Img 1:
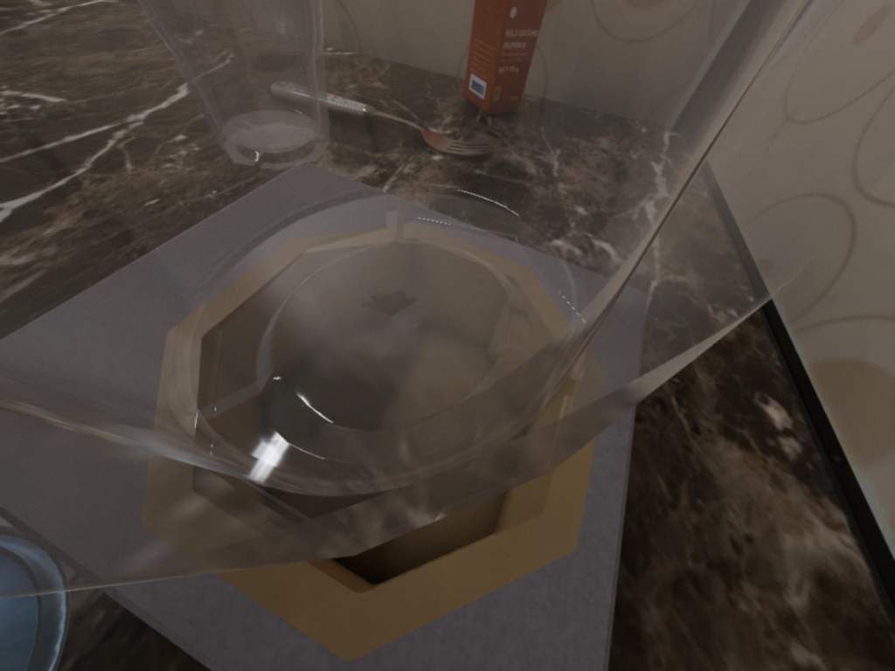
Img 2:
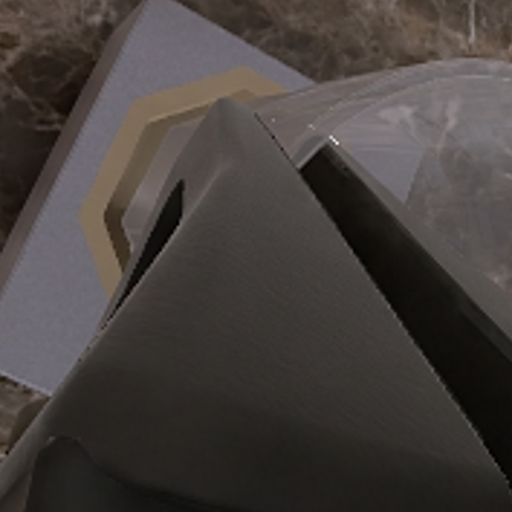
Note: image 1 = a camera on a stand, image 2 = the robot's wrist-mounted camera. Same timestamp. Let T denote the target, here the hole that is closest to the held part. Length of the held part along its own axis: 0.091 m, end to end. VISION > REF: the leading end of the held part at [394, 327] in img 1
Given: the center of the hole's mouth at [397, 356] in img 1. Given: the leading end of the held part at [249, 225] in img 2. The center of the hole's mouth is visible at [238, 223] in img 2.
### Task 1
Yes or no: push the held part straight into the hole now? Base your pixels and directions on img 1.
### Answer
No. Tilt the held part's rear end 10° right and 3° to the near side, pivoting on its leading end. Then guide it straight in.
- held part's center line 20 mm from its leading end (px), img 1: [363, 228]
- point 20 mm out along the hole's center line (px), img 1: [396, 284]
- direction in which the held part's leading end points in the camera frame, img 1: [0.07, 0.61, 0.79]
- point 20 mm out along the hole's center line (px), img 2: [268, 224]
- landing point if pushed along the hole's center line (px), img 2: [237, 225]
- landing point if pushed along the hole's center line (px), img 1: [395, 354]
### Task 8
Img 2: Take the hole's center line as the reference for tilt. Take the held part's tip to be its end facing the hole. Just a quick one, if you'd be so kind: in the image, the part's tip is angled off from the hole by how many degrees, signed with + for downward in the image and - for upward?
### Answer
-11°
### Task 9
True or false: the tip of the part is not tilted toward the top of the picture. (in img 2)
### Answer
False
